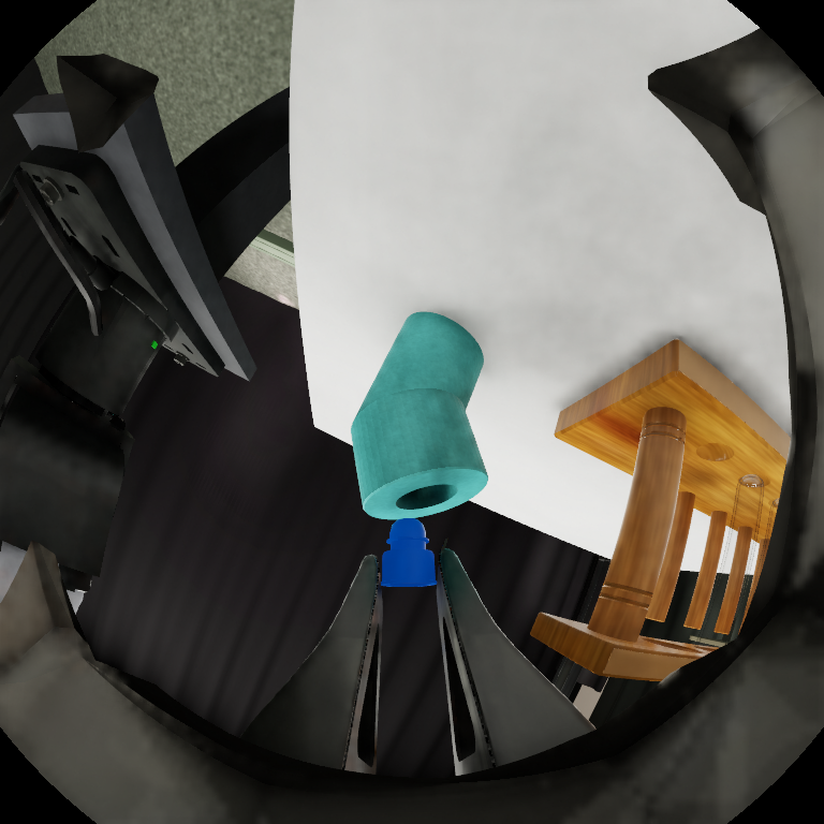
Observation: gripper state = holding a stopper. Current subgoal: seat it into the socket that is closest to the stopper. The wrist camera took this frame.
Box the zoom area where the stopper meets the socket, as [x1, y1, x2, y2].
[320, 460, 500, 640]
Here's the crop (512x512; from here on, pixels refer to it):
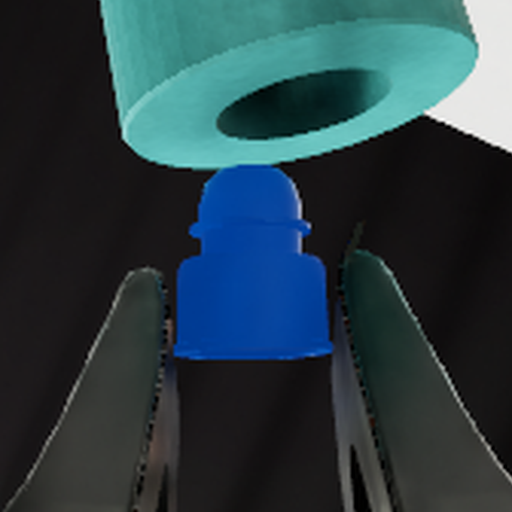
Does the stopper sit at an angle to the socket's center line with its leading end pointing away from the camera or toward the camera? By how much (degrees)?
toward, 1 degree
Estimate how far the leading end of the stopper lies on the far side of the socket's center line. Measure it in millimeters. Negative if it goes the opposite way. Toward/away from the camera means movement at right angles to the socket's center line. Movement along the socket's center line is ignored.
+1.9
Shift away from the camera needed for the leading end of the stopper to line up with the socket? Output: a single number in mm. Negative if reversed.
-1.9
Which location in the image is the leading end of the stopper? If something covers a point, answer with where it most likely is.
[249, 171]
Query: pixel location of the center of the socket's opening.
[304, 106]
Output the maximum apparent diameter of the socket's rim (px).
182 px
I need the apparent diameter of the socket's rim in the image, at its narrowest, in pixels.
58 px
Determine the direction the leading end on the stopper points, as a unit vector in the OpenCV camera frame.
[-0.02, -0.85, 0.53]
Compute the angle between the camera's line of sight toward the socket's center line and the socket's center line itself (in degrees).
71 degrees
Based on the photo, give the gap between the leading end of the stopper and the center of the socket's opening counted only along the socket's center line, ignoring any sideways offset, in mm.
5.2 mm
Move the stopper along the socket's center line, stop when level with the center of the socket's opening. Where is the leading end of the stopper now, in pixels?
[239, 127]
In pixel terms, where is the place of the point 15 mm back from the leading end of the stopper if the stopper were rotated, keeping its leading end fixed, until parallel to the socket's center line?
[279, 304]
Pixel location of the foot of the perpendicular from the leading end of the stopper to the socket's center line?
[316, 151]
